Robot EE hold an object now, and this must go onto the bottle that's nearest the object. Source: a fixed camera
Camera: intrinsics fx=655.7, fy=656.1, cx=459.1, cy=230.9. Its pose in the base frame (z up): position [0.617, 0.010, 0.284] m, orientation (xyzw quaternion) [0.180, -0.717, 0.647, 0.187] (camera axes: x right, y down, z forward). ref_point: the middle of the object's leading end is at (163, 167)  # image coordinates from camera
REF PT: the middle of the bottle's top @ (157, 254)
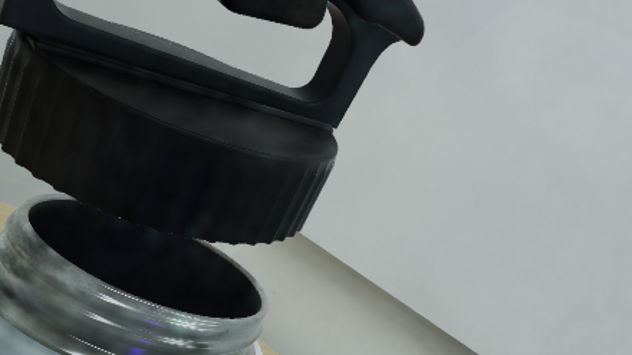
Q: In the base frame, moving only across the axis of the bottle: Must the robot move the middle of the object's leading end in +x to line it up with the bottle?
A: No

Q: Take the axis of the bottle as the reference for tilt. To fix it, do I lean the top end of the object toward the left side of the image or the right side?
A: Right side

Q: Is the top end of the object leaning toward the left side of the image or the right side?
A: Left side

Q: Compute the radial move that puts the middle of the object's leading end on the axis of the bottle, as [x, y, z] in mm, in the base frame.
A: [-7.5, -1.4, 0.0]

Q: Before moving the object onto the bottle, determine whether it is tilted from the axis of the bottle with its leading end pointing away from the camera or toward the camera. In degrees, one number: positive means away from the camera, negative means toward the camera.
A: 9

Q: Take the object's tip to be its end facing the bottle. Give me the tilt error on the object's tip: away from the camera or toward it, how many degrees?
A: Away from the camera, 9°

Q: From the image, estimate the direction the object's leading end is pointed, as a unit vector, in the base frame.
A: [-0.04, -0.19, -0.98]
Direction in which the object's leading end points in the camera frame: [-0.46, 0.84, 0.28]
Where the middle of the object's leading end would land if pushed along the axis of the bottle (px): (125, 239)
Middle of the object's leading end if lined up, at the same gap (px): (195, 183)
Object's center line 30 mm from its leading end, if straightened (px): (225, 51)
